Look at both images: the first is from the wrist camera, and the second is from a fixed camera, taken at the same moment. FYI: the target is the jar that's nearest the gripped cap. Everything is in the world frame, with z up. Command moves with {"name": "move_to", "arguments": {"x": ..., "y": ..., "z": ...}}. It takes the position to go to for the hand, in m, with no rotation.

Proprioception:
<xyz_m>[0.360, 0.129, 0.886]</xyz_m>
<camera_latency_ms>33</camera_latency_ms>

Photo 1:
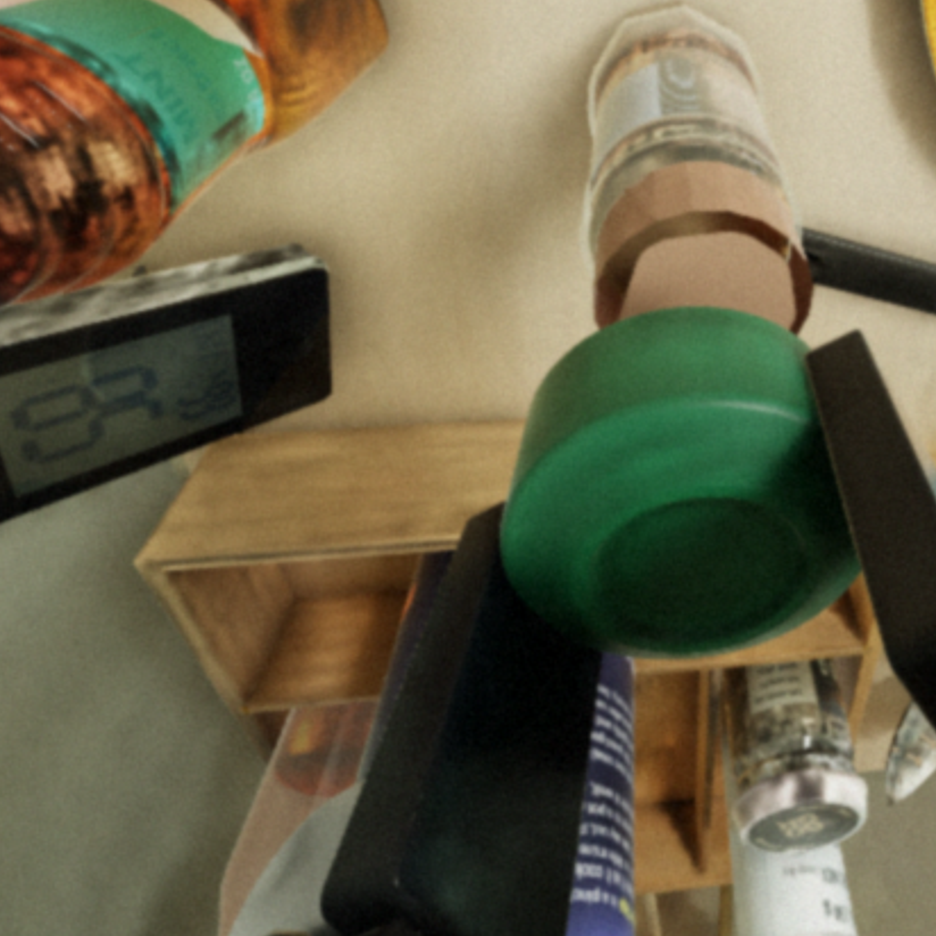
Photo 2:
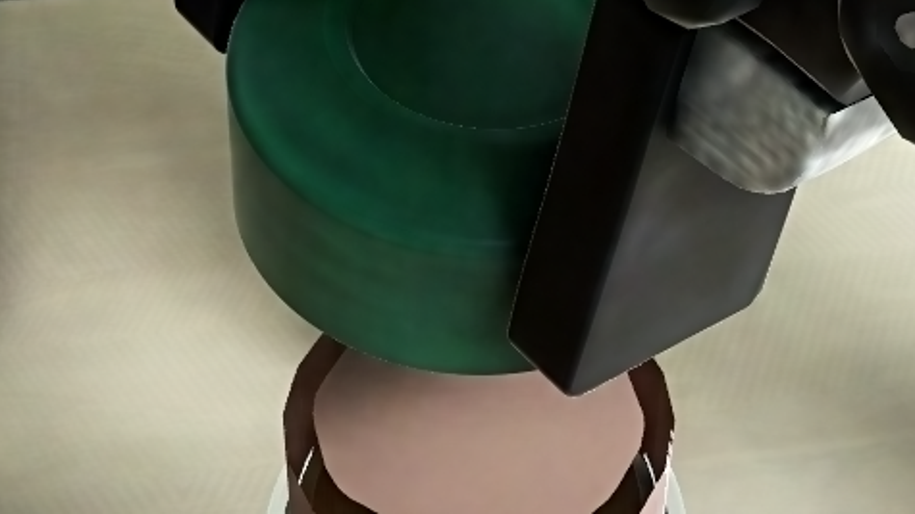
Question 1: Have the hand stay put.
{"name": "move_to", "arguments": {"x": 0.360, "y": 0.129, "z": 0.886}}
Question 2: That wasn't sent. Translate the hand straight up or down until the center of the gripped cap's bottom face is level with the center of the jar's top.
{"name": "move_to", "arguments": {"x": 0.360, "y": 0.129, "z": 0.862}}
